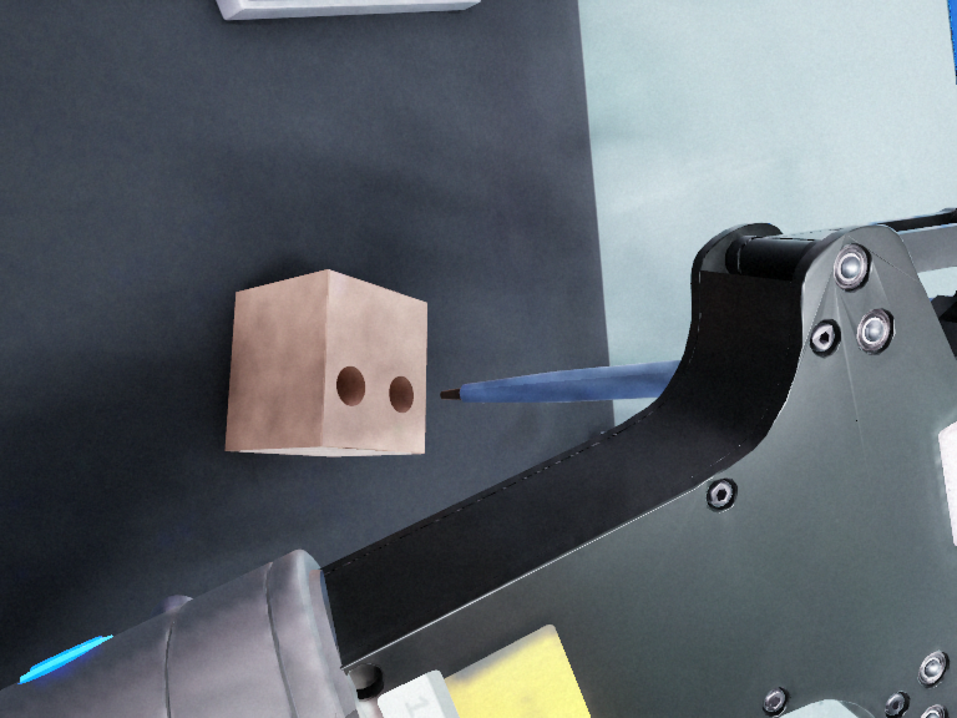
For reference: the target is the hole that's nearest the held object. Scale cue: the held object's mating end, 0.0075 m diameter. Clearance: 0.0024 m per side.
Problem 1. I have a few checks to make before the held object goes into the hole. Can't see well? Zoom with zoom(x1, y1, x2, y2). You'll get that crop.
zoom(350, 330, 540, 520)
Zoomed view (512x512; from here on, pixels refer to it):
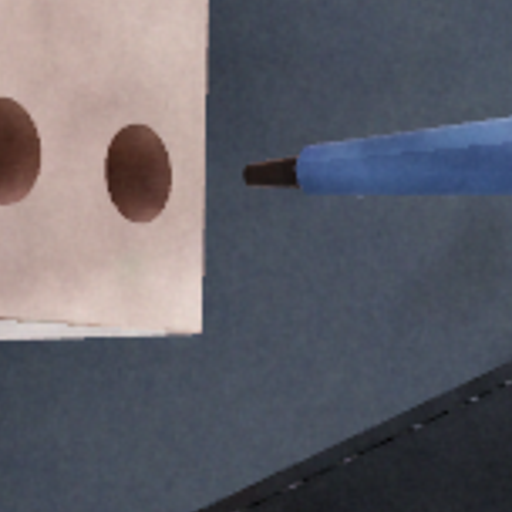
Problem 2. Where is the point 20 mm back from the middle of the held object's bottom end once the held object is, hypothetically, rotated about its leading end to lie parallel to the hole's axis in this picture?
(394, 162)
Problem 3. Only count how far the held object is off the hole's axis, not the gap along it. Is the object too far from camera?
No
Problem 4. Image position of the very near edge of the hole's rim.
(105, 176)
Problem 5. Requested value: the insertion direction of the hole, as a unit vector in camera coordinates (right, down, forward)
[-0.82, 0.10, 0.57]
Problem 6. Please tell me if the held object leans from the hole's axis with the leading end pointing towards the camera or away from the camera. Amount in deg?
1 deg away
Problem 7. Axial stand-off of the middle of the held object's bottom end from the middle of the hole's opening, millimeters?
19 mm
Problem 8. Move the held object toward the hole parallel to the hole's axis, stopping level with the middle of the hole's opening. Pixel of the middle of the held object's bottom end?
(127, 186)
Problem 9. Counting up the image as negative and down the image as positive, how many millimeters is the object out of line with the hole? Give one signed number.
+1 mm
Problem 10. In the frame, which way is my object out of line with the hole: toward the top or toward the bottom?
bottom
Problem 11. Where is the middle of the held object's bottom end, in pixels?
(250, 175)
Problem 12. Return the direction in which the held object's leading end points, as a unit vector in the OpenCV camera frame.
[-0.81, 0.09, 0.58]
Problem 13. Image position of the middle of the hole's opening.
(139, 173)
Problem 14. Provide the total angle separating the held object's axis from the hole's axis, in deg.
1
